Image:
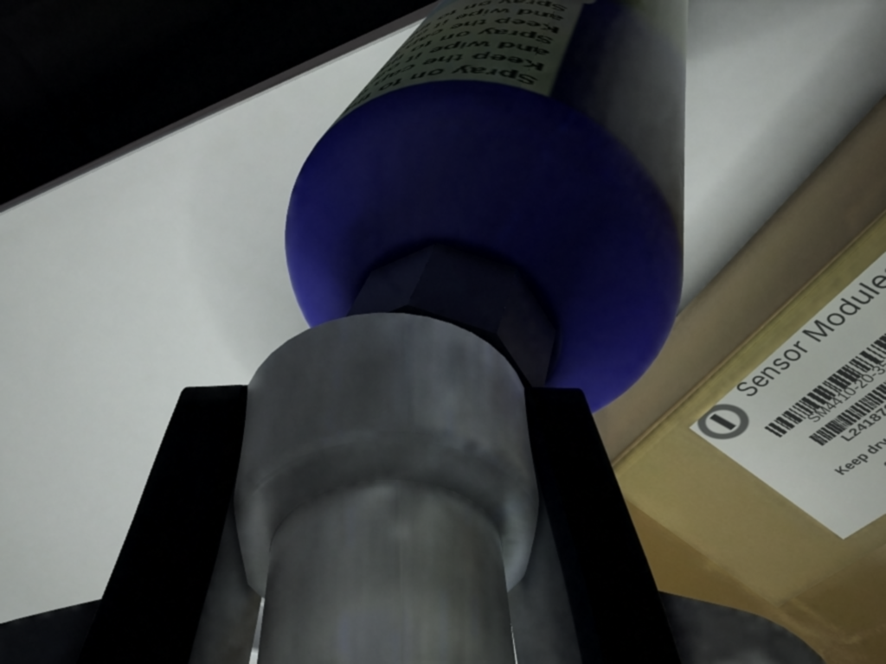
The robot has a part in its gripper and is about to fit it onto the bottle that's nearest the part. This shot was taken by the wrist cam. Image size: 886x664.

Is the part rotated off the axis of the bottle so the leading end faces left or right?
left
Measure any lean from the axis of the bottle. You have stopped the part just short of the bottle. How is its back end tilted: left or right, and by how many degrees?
Right, 16°
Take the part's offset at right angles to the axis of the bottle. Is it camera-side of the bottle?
No.
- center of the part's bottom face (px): [386, 423]
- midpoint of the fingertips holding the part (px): [385, 453]
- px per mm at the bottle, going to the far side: 6.8
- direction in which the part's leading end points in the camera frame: [-0.06, -0.62, 0.78]
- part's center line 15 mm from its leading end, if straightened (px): [337, 540]
